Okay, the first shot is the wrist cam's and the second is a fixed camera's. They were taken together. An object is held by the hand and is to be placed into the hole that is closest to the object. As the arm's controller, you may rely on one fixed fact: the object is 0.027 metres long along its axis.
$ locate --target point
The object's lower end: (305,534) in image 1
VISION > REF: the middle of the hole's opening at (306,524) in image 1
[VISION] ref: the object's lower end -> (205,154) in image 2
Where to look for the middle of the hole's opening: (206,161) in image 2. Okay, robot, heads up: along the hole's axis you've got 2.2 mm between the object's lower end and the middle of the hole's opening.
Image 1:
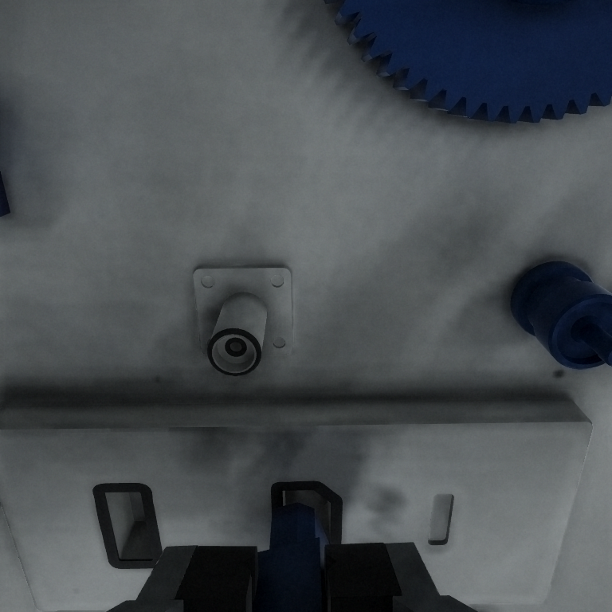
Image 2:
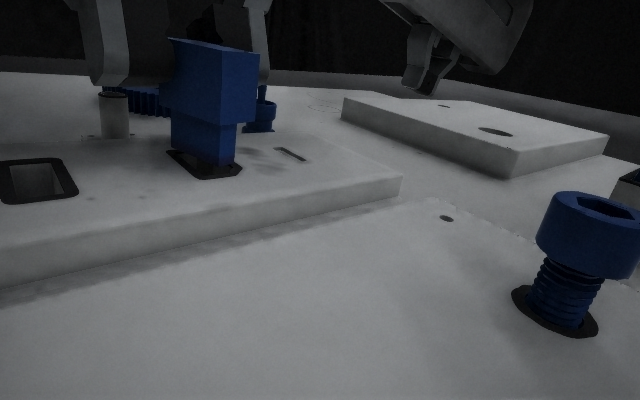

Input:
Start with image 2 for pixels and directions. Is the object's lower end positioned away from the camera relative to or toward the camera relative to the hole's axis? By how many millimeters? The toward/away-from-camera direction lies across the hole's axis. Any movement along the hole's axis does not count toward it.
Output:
Toward, 0.5 mm
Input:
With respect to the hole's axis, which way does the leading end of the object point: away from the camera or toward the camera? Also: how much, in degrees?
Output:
0°
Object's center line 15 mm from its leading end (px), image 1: (306,605)
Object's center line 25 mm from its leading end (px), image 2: (209,53)
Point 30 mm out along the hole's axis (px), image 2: (209,40)
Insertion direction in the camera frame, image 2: [-0.15, 0.90, 0.40]
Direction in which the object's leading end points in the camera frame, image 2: [-0.16, 0.90, 0.40]
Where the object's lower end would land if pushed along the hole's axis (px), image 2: (205,162)
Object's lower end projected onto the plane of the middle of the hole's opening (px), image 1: (305,526)
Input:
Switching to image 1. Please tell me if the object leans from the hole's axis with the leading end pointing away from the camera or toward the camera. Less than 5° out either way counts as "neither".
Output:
neither
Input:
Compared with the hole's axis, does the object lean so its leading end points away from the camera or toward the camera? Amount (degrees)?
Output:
0°
